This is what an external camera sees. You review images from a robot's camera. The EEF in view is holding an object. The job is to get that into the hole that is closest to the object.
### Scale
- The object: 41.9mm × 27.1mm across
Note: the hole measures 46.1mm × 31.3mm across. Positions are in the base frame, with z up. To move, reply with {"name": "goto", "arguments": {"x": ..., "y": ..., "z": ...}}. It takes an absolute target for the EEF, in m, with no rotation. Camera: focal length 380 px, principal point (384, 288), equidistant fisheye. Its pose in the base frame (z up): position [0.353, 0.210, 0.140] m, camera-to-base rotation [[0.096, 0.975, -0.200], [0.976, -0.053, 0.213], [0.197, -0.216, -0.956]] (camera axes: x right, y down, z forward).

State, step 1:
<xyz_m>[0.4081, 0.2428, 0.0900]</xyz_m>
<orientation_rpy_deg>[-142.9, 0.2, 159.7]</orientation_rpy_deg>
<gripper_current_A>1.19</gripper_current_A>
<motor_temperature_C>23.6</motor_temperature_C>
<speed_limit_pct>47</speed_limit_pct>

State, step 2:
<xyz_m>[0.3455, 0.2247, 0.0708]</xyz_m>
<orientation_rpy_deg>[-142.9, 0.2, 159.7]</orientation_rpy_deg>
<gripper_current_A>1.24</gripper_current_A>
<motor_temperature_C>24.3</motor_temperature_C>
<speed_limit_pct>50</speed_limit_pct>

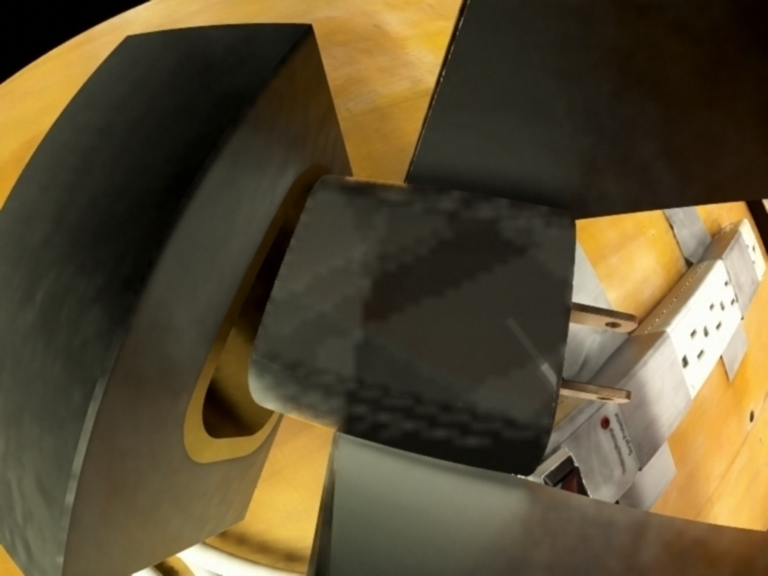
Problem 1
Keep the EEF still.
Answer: {"name": "goto", "arguments": {"x": 0.3455, "y": 0.2247, "z": 0.0708}}
